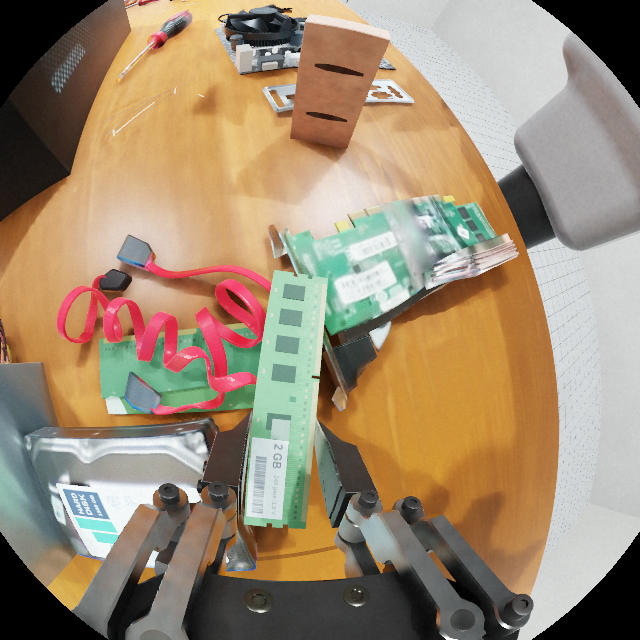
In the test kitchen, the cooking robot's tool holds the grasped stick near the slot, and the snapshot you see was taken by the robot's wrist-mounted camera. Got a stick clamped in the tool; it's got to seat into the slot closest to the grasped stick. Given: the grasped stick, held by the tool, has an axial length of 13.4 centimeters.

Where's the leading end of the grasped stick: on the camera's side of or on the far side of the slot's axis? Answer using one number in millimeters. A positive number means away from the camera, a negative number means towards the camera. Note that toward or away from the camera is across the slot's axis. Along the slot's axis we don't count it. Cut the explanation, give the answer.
0.1

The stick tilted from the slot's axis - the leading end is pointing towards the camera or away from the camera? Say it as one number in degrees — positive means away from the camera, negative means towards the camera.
12

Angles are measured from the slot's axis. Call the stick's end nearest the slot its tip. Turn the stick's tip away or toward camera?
toward

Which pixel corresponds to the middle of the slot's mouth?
[326, 116]

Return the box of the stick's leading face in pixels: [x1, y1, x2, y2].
[274, 269, 328, 279]

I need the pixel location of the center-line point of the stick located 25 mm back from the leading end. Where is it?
[295, 316]

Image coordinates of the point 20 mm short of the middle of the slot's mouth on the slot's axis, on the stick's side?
[323, 131]

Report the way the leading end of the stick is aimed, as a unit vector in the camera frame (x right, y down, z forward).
[0.10, -0.93, 0.34]

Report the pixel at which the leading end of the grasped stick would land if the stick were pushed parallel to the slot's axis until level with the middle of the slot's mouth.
[327, 117]

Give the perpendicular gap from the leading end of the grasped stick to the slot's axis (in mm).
0.8
